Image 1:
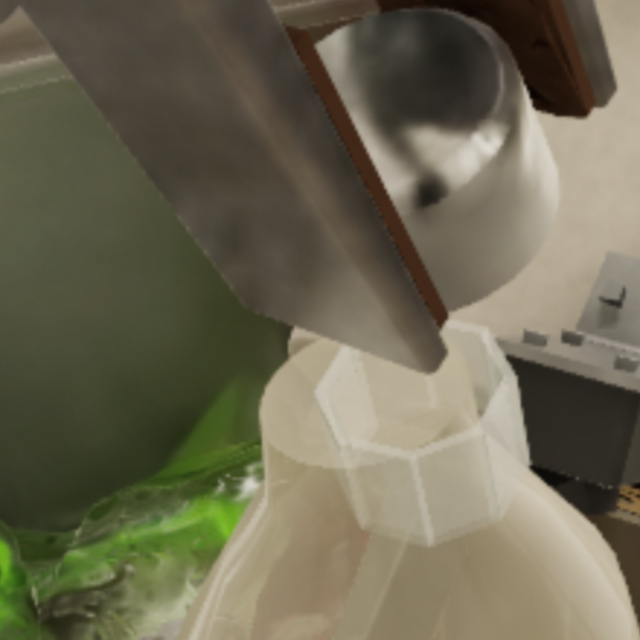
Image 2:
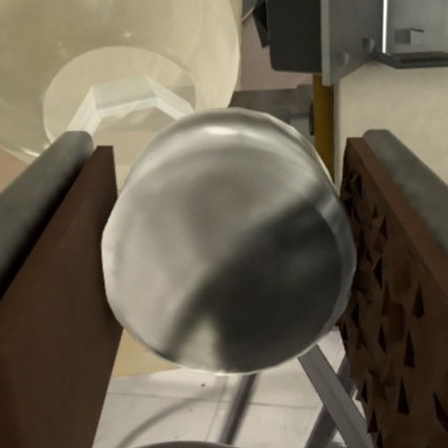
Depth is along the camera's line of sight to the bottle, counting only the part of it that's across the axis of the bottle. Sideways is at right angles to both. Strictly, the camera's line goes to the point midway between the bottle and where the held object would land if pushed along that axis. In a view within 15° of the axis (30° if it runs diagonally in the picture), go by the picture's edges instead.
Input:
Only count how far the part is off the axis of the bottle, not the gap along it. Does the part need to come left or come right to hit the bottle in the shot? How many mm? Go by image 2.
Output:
Left, 9 mm

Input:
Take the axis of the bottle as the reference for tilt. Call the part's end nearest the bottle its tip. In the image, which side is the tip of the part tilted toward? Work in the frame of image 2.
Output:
Right

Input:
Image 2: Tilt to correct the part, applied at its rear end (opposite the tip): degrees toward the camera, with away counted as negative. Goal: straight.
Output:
-6°

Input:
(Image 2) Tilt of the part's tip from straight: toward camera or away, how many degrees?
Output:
Away, 6°
